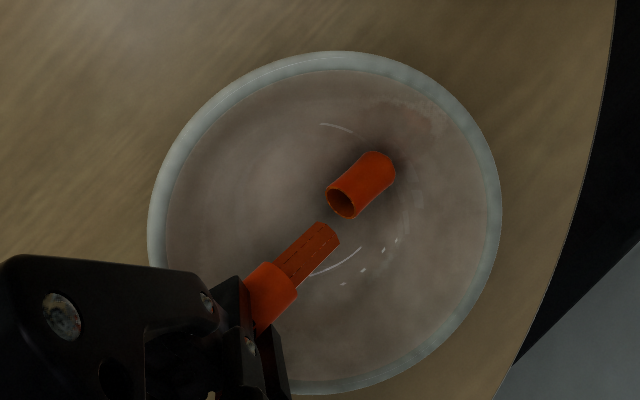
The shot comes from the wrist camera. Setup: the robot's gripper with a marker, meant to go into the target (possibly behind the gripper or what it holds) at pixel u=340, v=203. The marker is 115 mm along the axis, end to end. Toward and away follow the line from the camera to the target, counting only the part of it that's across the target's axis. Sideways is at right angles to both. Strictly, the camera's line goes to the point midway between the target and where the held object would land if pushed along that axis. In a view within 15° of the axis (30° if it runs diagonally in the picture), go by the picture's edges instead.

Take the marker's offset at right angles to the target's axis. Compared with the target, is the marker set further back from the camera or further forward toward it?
Further forward
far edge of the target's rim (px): (334, 209)
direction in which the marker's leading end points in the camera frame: [0.64, -0.57, 0.51]
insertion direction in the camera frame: [0.65, -0.57, 0.50]
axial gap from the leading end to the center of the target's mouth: 18.1 mm
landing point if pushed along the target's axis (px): (354, 208)
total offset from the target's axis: 7.8 mm
